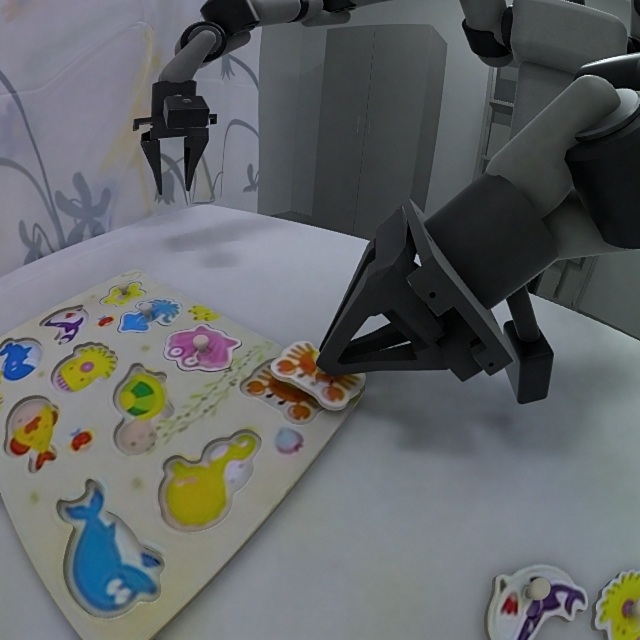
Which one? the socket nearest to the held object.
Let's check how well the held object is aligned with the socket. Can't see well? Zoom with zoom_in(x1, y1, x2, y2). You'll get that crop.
zoom_in(210, 260, 490, 540)
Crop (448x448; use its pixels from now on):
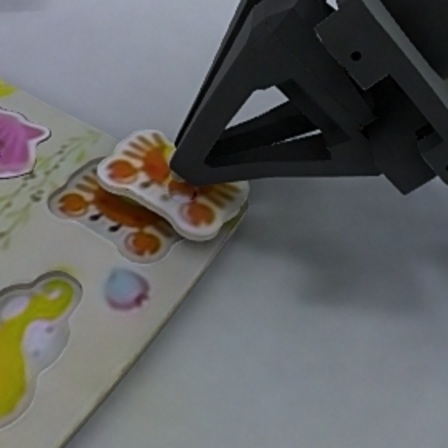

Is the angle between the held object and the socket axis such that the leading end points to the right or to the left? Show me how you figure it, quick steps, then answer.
Leading end at (172, 183)
10 mm back along its center line: (176, 165)
If it were straight, that would be at (174, 165)
The difference has a component of 2.4 px to the right
At about 2.5 px/mm, that's 2.4 / 2.5 = 1.0 mm
Its top leans asin(1.0 / 10) = 6° that way, so its leading end points to the left
=> Left

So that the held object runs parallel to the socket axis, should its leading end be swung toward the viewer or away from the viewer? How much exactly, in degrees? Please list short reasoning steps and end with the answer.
Leading end at (172, 183)
10 mm back along its center line: (176, 165)
If it were straight, that would be at (174, 165)
The difference has a component of 0.6 px toward the viewer
At about 1.62 px/mm, that's 0.6 / 1.62 = 0.4 mm
Its top leans asin(0.4 / 10) = 2° that way, so its leading end points away from the viewer
=> Toward, 2°

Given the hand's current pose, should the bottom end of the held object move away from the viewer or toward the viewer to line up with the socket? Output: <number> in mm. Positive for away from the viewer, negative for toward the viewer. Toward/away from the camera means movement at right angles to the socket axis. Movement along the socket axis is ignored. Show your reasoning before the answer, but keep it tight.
Leading end at (172, 183), socket at (124, 205)
Gap along the axis ≈ 7.2 mm
Pushed straight in, it lands at (171, 195)
Its miss has a component of 12.7 px away from the viewer
Scale that way ≈ 1.68 px/mm
Offset = 12.7 / 1.68 = 7.6 mm
=> -7.6

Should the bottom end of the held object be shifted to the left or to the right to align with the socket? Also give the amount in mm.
Left, 19.3 mm
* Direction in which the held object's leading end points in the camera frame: [-0.17, 0.81, 0.56]
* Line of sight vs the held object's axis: 46°
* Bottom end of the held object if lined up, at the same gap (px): (124, 193)
